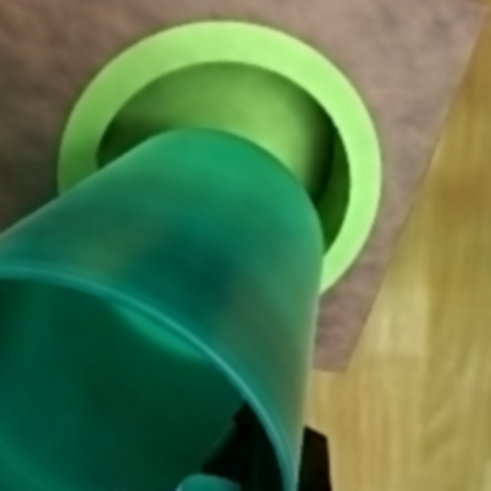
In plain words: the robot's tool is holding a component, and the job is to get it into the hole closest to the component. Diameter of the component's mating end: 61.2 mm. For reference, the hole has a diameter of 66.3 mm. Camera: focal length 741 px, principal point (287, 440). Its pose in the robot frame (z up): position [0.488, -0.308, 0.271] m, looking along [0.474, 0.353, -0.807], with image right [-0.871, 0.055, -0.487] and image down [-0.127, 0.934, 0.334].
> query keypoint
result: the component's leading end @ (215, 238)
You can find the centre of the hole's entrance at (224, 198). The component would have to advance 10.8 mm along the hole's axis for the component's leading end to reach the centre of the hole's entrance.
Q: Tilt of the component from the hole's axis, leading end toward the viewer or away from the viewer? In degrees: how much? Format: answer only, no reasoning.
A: 4° away
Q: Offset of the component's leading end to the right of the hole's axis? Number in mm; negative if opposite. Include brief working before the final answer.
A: Leading end at (215, 238), hole at (224, 198)
Gap along the axis ≈ 10.8 mm
Pushed straight in, it lands at (212, 217)
Its miss has a component of 14.9 px to the left
Scale that way ≈ 3.84 px/mm
Offset = 14.9 / 3.84 = 3.9 mm
Answer: -3.9
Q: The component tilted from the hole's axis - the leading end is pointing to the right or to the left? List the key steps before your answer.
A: Leading end at (215, 238)
50 mm back along its center line: (146, 353)
If it were straight, that would be at (234, 362)
The difference has a component of 84.7 px to the left
At about 4.9 px/mm, that's 84.7 / 4.9 = 17.3 mm
Its rear end leans asin(17.3 / 50) = 20° that way, so its leading end points to the right
Answer: right
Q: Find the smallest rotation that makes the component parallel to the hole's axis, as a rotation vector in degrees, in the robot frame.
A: [-7, -19, 6]
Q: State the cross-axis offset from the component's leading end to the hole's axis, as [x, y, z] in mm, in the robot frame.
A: [-4.0, -4.6, -0.4]
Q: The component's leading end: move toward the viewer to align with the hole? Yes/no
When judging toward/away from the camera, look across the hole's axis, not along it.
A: yes
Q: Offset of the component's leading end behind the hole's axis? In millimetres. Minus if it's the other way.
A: +4.7
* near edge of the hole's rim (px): (203, 62)
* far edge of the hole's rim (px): (241, 304)
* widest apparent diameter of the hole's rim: 259 px
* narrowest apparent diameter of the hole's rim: 243 px
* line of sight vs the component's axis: 33°
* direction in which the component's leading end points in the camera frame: [0.21, -0.67, 0.72]
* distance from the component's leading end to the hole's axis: 6.1 mm
